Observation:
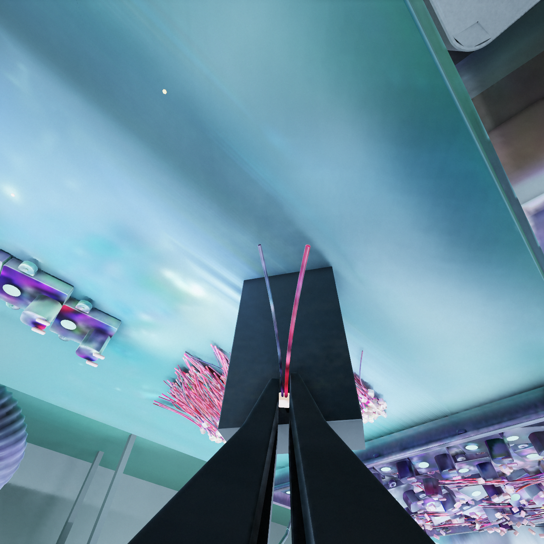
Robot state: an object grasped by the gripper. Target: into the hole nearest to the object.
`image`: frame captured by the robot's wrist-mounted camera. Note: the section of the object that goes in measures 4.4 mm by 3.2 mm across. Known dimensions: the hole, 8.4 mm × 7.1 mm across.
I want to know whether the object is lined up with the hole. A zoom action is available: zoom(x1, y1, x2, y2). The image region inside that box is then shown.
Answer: zoom(220, 330, 320, 430)
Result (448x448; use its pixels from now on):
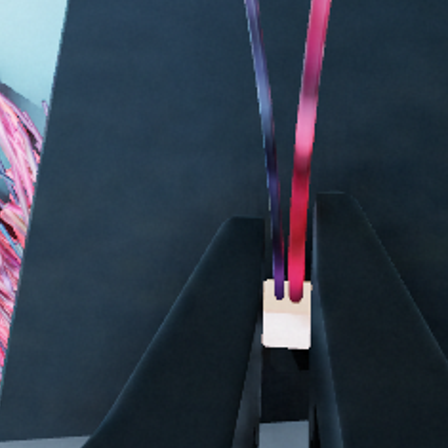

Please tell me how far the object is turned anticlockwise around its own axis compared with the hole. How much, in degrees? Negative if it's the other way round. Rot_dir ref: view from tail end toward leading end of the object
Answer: -3

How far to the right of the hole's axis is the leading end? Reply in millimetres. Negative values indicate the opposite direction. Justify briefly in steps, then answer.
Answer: Leading end at (287, 332), hole at (318, 328)
Gap along the axis ≈ 1.0 mm
Pushed straight in, it lands at (290, 337)
Its miss has a component of 29.3 px to the left
Scale that way ≈ 11.62 px/mm
Offset = 29.3 / 11.62 = 2.5 mm
Answer: -2.5
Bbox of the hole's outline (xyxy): [270, 286, 367, 373]
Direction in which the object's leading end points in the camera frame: [0.02, 0.79, 0.61]
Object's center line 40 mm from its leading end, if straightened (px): (167, 39)
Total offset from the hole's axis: 2.5 mm
